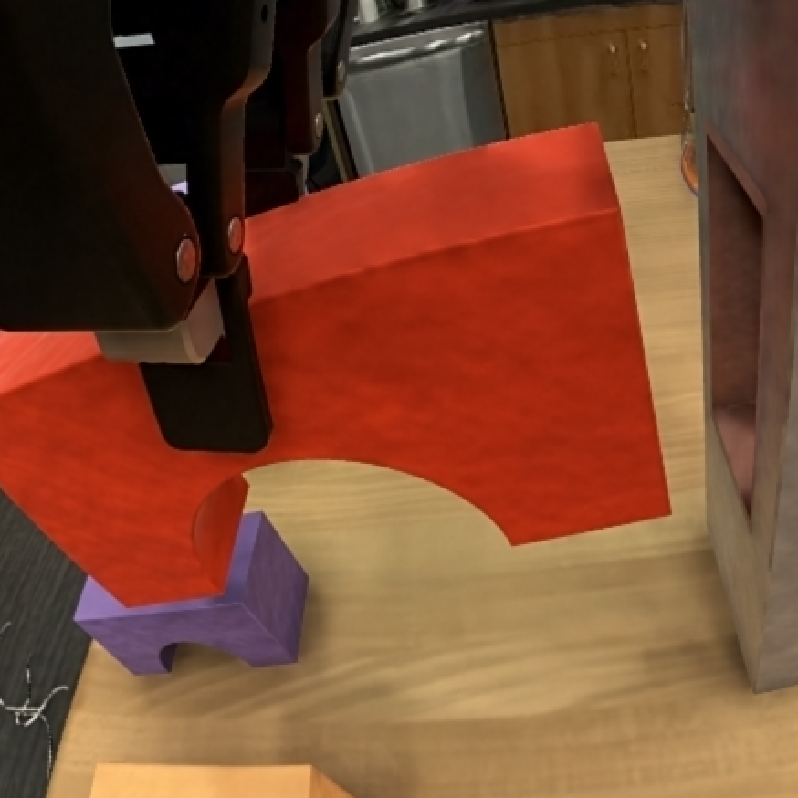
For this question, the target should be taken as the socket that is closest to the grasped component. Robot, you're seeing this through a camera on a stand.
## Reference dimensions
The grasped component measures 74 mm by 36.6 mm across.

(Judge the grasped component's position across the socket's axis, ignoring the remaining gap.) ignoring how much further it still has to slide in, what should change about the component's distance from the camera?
make it farther

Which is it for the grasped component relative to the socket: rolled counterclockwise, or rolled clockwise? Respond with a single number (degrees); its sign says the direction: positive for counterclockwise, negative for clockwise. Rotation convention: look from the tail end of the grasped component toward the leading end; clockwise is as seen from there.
-1

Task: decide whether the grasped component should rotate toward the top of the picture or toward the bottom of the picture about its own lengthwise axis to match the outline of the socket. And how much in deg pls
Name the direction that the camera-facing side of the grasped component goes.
1° up

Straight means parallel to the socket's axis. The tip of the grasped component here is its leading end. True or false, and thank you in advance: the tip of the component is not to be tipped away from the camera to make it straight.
False

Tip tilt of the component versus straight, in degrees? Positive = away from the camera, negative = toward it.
-2°

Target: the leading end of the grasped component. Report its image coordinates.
(636,330)

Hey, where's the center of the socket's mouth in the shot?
(731,338)

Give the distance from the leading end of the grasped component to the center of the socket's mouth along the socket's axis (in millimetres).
19.1

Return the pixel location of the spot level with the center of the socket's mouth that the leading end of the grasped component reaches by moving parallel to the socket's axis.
(732,315)
